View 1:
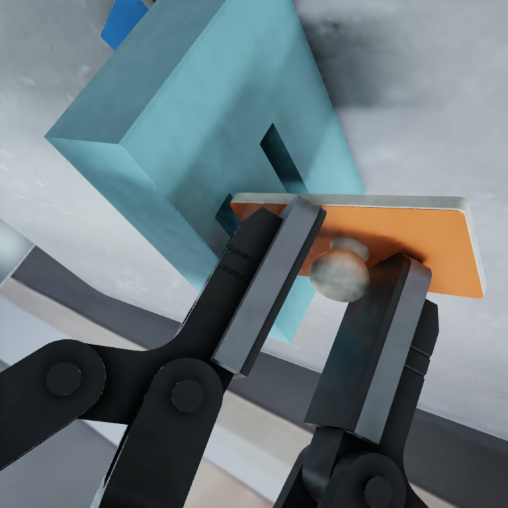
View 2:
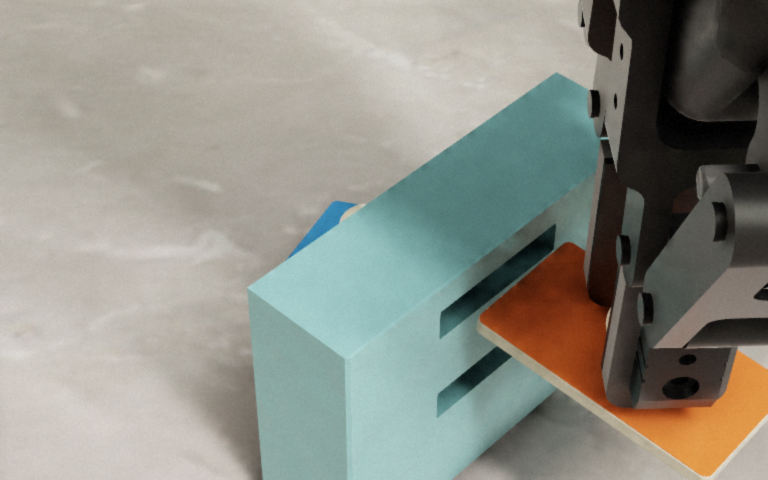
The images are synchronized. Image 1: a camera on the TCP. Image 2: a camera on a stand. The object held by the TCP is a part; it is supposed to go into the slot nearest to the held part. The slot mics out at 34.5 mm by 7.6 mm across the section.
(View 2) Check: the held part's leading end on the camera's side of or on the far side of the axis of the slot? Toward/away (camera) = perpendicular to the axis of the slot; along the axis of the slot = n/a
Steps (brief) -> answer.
View 2: leading end at x=521, y=283, slot at x=499, y=280
View 1: leading end at x=257, y=235, slot at x=251, y=244
Let g be the gap along the axis, d the offset away from view 2's camera, and s the offset downward in view 2
s ≈ -1.9 mm
In view 2 it looks 4.0 mm out along the axis: 0.9 g + 0.43 d = 4.0
In view 1 it looks -2.6 mm across the axis (down is positive): -0.98 d - 0.2 s = -2.6
Solving: g = 3.0 mm, d = 3.0 mm
Final answer: Far side

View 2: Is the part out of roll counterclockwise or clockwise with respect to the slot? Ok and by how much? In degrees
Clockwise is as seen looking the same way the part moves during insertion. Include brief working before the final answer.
Across its leading end, its midline runs from x=473, y=323 to x=566, y=244
Matched to the slot, that would run from x=473, y=325 to x=566, y=242
So it's rolled about 2° clockwise
Final answer: Clockwise, 2 degrees

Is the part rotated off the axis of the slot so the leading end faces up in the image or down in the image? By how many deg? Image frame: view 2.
Up, 1 degree

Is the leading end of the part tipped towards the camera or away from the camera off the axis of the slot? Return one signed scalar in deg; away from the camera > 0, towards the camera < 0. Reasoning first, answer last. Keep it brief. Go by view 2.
If it were straight, the part would be seen about 65° from end-on
It's seen about 71° from end-on
Its tail end leans 71 - 65 = 6° away from the camera, so its leading end points towards the camera
Final answer: -6

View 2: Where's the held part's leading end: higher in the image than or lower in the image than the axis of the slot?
Higher

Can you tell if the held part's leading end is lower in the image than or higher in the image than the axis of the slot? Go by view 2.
Higher
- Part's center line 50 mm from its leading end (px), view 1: x=460, y=251
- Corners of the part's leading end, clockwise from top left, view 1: x=232, y=191, x=282, y=263, x=278, y=273, x=226, y=202
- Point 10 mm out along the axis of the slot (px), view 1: x=282, y=251
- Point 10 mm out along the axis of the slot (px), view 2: x=538, y=305
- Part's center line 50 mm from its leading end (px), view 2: x=735, y=427
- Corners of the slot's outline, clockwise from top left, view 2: x=440, y=312, x=556, y=222, x=553, y=249, x=439, y=339
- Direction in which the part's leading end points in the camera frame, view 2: [-0.75, -0.52, 0.40]
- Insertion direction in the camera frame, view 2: [-0.72, -0.48, 0.50]
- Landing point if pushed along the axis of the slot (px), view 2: x=509, y=275
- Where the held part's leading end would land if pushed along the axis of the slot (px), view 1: x=248, y=233

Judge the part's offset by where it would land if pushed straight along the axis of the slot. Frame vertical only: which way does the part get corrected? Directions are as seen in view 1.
Toward the bottom

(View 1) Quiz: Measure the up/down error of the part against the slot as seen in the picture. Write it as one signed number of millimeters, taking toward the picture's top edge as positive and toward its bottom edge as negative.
+2.7 mm
